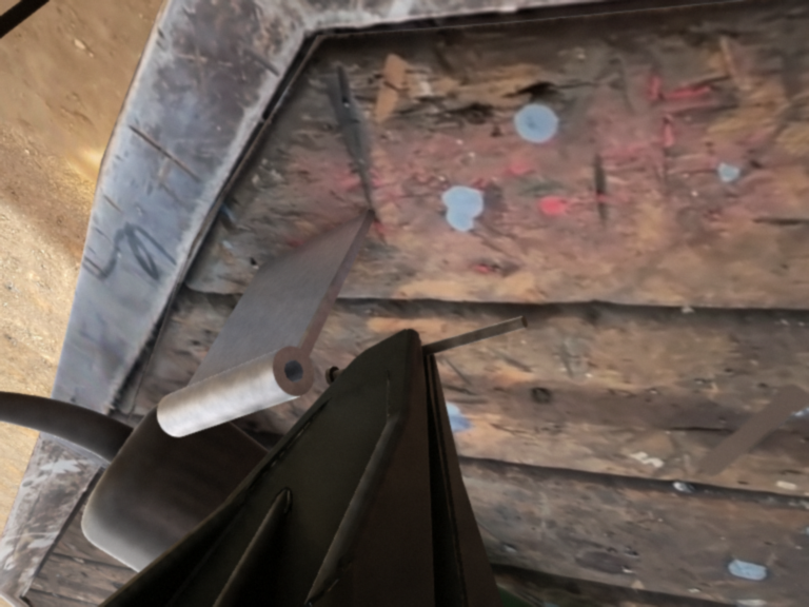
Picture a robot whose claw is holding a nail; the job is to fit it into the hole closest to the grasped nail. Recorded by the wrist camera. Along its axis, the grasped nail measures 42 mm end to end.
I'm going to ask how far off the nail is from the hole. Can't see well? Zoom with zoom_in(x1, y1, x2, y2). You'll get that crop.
zoom_in(210, 240, 510, 540)
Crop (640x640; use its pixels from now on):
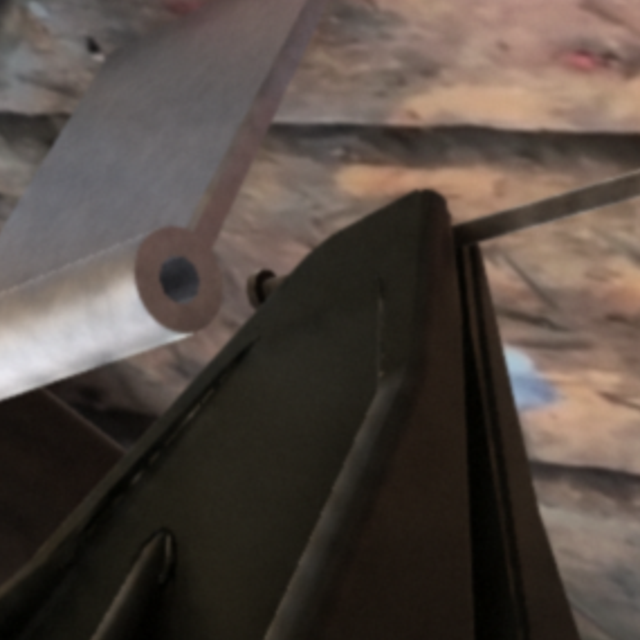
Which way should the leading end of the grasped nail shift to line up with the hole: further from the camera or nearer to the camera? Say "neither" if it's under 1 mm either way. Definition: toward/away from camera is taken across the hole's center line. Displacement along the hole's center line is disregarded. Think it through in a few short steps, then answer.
Leading end at (260, 293), hole at (179, 279)
Gap along the axis ≈ 16.2 mm
Pushed straight in, it lands at (153, 330)
Its miss has a component of 41.9 px nearer to the camera
Scale that way ≈ 8.24 px/mm
Offset = 41.9 / 8.24 = 5.1 mm
So: Further
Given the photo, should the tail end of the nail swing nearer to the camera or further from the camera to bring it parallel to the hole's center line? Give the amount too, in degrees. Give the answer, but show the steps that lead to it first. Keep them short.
If it were straight, the nail would be seen about 41° from end-on
It's seen about 52° from end-on
Its tail end leans 52 - 41 = 11° further from the camera, so its leading end points nearer to the camera
So: Nearer, 11°
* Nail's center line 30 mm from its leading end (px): (543, 211)
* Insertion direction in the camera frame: [-0.68, 0.28, 0.68]
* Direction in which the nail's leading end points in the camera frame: [-0.80, 0.26, 0.53]
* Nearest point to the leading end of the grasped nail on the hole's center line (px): (286, 239)
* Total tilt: 11°
